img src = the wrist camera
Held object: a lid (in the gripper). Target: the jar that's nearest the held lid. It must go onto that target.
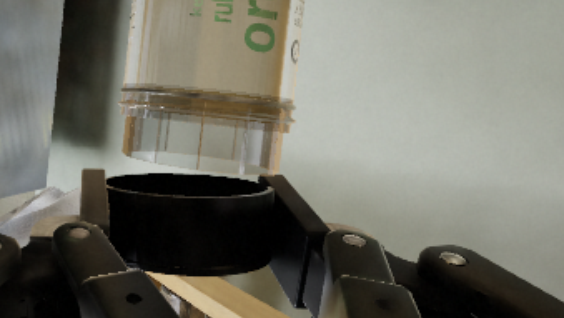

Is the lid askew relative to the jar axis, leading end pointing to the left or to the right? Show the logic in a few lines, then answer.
Leading end at (183, 183)
10 mm back along its center line: (183, 217)
If it were straight, that would be at (180, 217)
The difference has a component of 3.3 px to the right
At about 3.49 px/mm, that's 3.3 / 3.49 = 0.9 mm
Its tail end leans asin(0.9 / 10) = 5° that way, so its leading end points to the left
Answer: Left

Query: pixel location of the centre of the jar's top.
(198, 162)

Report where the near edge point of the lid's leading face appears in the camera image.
(181, 197)

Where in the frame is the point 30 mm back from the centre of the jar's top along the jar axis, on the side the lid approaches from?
(186, 266)

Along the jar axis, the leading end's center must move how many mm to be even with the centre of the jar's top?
7.0 mm

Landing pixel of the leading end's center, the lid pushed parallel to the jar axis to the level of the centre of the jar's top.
(186, 159)
